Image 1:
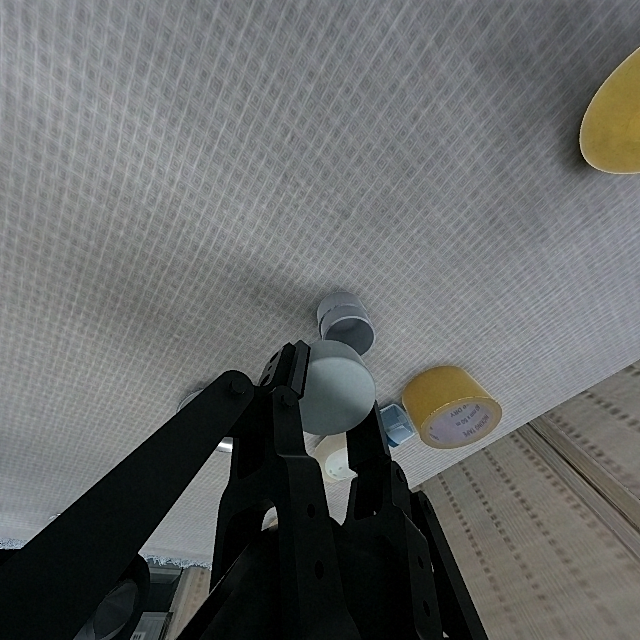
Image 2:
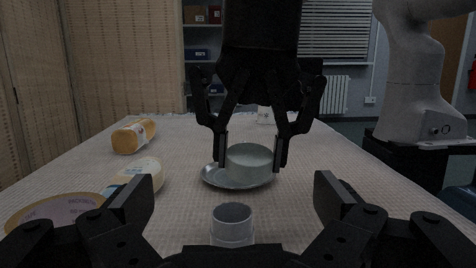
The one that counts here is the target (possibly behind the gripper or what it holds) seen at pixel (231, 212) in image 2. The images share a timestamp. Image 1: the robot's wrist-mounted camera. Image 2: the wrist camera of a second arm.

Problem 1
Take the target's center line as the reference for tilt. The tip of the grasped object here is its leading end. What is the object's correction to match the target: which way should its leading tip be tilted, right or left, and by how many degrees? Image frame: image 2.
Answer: Right, 4 degrees

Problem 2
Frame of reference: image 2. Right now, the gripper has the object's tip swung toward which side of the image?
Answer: Left

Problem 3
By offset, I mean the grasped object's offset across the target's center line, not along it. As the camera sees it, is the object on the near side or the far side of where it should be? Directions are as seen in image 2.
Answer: the far side

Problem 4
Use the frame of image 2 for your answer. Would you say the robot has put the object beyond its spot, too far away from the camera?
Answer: Yes

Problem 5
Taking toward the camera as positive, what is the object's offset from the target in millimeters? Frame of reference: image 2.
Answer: -15 mm

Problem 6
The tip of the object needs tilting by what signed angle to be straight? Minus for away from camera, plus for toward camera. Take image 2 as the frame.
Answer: +10°

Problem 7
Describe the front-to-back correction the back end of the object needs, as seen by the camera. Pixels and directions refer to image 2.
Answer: Leaning away from the camera

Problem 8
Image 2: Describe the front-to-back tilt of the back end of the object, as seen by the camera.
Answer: Leaning toward the camera

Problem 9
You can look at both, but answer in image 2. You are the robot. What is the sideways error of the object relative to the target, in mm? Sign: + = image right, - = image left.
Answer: +18 mm
